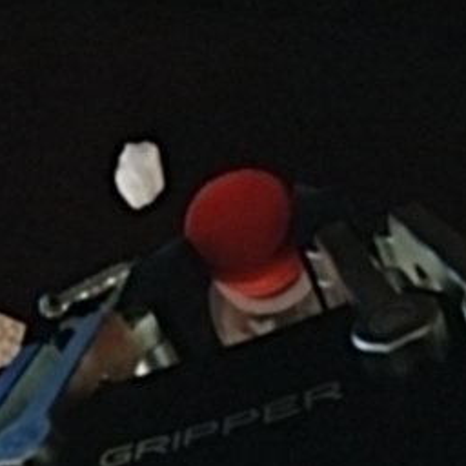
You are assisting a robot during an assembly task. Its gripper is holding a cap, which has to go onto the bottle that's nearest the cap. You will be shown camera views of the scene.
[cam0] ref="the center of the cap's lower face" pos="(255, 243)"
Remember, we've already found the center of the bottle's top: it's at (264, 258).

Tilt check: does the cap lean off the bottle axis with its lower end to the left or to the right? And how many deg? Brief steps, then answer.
Lower end at (255, 243)
10 mm back along its center line: (246, 229)
If it were straight, that would be at (247, 231)
The difference has a component of 1.1 px to the left
At about 3.68 px/mm, that's 1.1 / 3.68 = 0.3 mm
Its rear end leans asin(0.3 / 10) = 2° that way, so its lower end points to the right
Answer: Right, 2°
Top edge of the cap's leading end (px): (255, 194)
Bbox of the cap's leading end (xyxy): [203, 194, 309, 295]
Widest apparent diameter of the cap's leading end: 109 px
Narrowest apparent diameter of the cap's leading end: 97 px
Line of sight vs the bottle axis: 21°
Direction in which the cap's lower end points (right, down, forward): [0.29, 0.53, 0.80]
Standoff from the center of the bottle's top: 13.3 mm
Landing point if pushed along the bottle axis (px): (265, 257)
